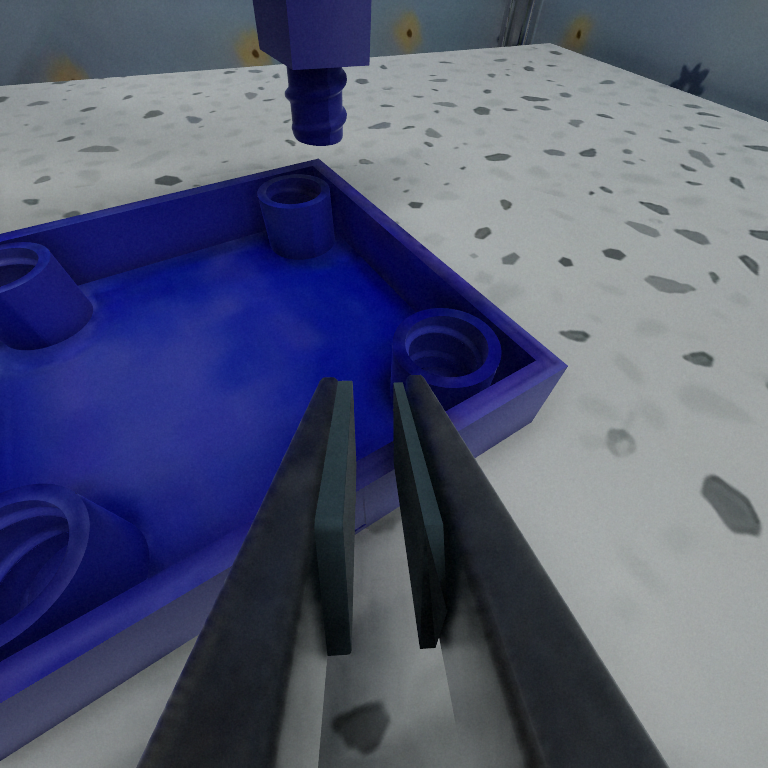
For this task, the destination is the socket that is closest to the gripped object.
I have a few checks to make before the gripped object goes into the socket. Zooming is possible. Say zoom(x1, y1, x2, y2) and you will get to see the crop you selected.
zoom(160, 0, 450, 290)
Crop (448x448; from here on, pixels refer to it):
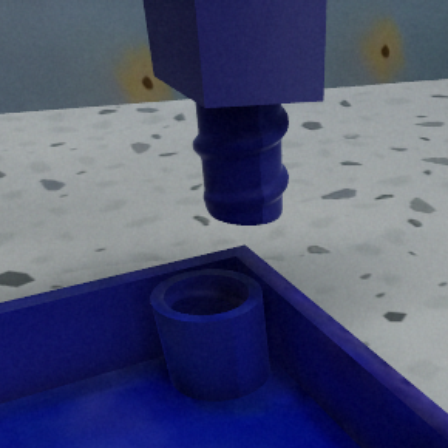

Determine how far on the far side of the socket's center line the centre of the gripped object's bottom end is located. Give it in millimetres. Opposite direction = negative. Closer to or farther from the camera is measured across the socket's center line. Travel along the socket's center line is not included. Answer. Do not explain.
2.5

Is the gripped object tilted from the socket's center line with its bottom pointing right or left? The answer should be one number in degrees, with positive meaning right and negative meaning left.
-4

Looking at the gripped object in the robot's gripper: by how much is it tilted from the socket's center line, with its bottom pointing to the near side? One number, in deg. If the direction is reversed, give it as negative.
1
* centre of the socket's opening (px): (206, 294)
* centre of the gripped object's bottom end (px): (244, 211)
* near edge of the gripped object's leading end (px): (247, 226)
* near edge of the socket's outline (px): (208, 315)
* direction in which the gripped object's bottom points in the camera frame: [-0.07, 0.62, 0.78]
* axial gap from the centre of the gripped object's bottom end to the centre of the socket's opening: 19.7 mm
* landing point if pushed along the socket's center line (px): (253, 286)
